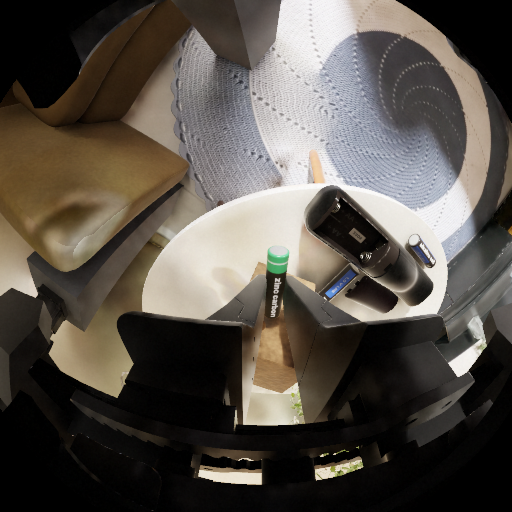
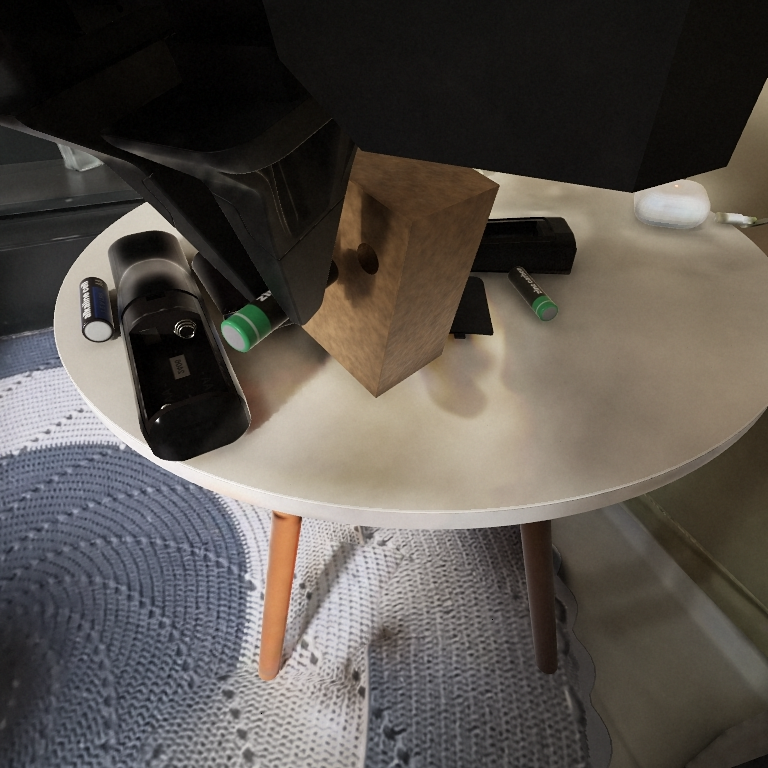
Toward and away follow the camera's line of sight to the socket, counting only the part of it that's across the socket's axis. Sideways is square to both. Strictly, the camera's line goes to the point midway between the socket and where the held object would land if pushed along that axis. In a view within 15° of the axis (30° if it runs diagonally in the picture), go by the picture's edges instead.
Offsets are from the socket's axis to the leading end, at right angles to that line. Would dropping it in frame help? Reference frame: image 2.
Yes

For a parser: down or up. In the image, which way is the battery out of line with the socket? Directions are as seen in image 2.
up

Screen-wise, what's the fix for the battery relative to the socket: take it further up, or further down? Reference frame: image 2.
Take it further down on the screen.

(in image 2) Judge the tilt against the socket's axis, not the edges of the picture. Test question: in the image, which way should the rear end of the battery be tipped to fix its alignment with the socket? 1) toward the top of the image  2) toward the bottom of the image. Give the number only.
1

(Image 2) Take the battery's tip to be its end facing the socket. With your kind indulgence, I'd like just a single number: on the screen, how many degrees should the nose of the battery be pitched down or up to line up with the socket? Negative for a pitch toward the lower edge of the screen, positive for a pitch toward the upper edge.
-9.6°

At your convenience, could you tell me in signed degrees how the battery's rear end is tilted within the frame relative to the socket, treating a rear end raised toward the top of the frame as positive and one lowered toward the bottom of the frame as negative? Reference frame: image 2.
-9.6°

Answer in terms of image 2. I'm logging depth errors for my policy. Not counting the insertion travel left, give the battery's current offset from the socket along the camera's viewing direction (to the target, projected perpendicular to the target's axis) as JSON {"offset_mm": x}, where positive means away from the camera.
{"offset_mm": 3.8}

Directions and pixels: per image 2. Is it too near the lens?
No

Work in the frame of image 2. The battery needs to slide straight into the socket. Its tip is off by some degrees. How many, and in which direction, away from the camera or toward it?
11.4 degrees, away from the camera.

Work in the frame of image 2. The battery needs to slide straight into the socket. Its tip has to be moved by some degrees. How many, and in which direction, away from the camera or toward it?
11.4 degrees, toward the camera.

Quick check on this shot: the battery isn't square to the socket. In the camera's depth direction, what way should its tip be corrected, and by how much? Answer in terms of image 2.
Toward the camera, 11.4°
